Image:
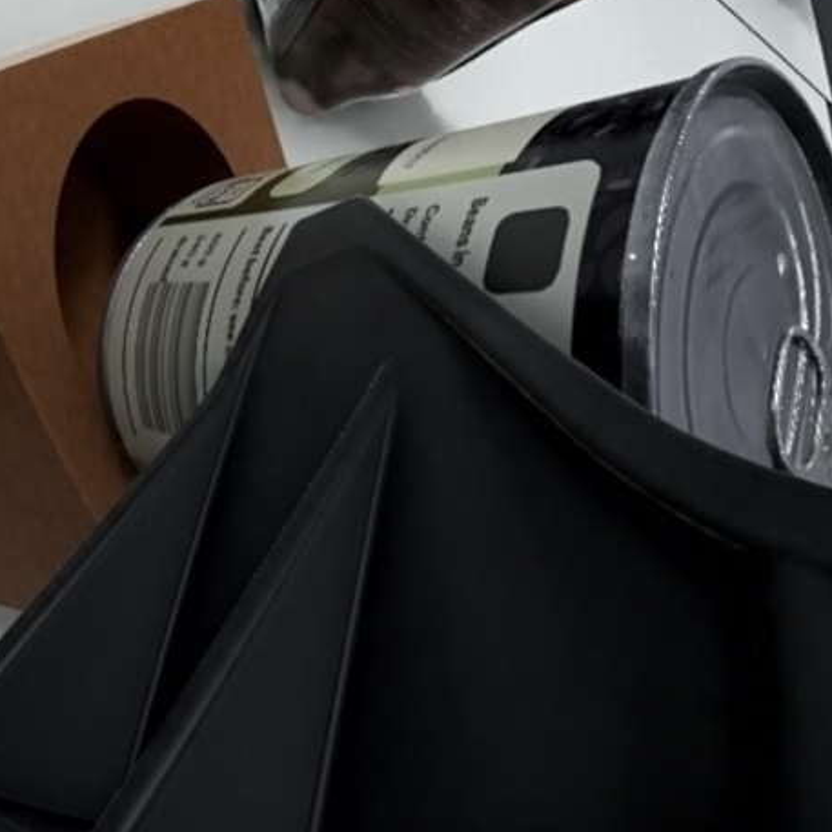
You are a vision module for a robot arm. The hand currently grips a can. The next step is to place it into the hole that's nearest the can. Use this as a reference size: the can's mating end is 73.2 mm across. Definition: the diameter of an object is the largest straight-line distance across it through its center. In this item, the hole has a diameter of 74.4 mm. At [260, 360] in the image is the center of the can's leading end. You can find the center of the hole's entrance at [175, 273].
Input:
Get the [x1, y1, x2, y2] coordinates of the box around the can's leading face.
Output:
[95, 184, 390, 533]
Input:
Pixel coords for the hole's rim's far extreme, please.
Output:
[262, 273]
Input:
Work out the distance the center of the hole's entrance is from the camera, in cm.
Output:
18.1 cm
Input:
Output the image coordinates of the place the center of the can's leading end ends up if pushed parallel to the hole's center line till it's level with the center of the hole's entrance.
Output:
[189, 364]
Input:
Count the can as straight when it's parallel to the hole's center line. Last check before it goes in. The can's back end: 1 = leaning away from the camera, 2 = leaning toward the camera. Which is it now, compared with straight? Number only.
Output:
2
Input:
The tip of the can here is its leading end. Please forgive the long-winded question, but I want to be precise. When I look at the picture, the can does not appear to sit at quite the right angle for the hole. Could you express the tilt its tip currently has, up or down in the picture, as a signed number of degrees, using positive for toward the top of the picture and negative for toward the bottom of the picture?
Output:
+3°
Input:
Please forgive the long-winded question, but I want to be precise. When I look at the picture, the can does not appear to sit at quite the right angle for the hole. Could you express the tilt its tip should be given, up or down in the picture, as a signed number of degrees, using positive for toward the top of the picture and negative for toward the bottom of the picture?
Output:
-3°
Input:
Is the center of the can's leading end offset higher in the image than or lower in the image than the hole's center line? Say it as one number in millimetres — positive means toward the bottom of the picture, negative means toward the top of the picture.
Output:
+19
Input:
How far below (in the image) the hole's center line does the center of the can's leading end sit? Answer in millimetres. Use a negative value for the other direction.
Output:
+19
